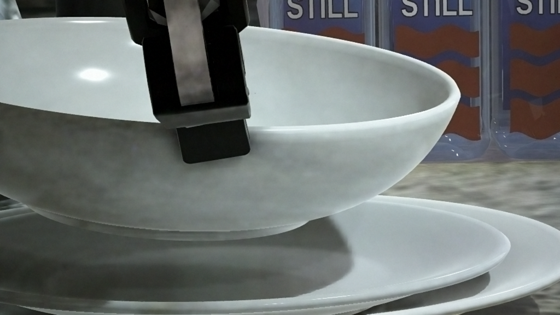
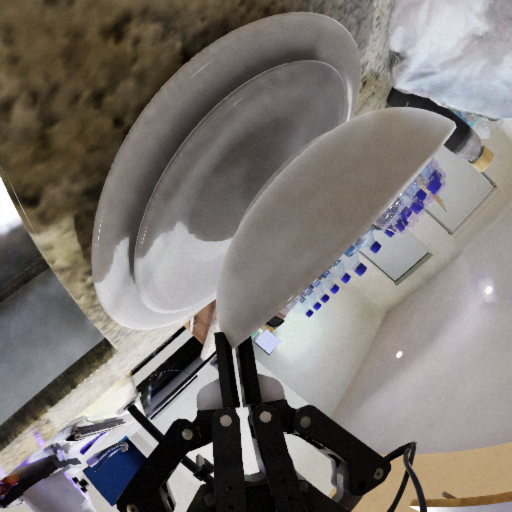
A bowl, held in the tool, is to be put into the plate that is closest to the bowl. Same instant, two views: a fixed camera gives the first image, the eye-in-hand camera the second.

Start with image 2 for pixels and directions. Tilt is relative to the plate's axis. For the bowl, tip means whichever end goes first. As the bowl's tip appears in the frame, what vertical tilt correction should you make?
Tip tilted down
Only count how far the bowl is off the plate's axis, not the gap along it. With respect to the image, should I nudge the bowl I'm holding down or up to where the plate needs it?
down
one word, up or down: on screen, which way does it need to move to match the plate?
down
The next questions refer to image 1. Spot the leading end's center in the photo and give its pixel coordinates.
(168, 201)
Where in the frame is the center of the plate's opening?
(214, 242)
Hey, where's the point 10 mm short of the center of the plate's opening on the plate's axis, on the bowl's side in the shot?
(213, 215)
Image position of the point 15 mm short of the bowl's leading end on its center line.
(170, 162)
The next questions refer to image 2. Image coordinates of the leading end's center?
(296, 190)
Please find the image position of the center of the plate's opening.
(263, 205)
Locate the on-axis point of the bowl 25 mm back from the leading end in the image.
(321, 214)
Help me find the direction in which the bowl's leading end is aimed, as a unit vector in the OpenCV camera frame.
[-0.66, -0.72, 0.20]
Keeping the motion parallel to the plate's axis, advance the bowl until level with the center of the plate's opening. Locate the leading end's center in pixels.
(282, 180)
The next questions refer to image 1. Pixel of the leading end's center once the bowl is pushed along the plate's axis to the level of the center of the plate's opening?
(169, 236)
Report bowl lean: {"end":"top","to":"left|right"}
{"end":"top","to":"right"}
